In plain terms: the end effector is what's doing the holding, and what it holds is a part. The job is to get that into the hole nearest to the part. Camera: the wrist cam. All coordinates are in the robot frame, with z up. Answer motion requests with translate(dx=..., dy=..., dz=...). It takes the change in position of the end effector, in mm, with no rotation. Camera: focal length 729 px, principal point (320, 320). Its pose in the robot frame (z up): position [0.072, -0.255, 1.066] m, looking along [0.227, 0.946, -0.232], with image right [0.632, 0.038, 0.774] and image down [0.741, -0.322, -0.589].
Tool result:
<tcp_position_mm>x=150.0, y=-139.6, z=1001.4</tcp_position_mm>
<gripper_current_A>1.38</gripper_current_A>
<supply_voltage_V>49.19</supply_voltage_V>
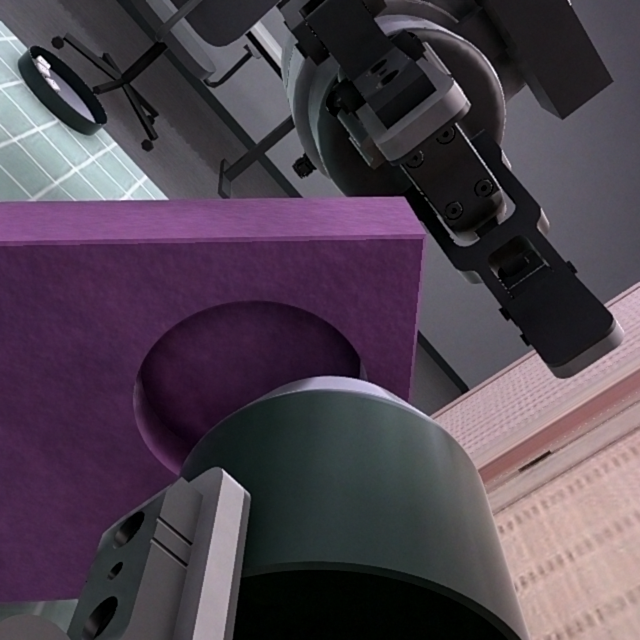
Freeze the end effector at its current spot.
translate(dx=0.0, dy=0.0, dz=0.0)
